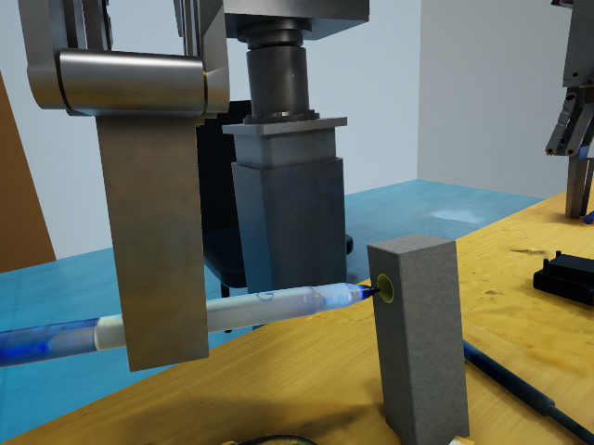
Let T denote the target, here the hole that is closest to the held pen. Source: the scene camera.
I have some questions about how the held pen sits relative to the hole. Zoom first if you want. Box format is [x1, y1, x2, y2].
[320, 240, 420, 340]
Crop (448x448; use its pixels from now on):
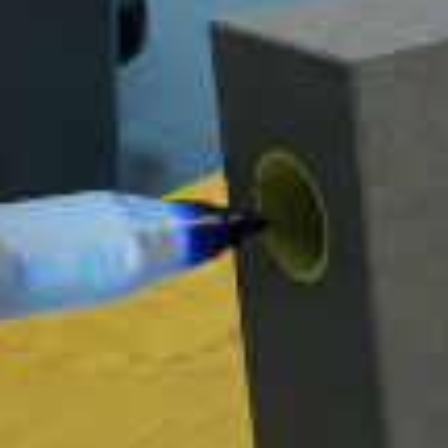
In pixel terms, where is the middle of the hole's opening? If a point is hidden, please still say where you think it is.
(290,215)
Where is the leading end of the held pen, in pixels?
(275,219)
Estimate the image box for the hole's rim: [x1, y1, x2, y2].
[258, 156, 325, 273]
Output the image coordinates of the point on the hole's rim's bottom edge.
(309,274)
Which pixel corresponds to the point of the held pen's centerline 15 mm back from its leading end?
(115,244)
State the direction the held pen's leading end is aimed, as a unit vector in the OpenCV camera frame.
[0.95, -0.08, 0.31]
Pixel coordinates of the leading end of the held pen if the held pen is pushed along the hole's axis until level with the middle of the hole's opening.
(291,215)
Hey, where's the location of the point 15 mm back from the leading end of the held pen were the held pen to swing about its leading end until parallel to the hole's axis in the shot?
(117,261)
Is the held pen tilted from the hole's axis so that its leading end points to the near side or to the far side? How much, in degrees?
2° to the far side
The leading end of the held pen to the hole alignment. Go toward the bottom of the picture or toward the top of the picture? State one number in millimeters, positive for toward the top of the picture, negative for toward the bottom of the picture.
0.0
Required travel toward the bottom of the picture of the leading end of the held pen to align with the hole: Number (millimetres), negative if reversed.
0.0
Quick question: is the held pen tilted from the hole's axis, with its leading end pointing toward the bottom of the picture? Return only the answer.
yes
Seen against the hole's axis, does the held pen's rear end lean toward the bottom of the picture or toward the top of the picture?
up
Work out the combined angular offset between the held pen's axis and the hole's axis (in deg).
5
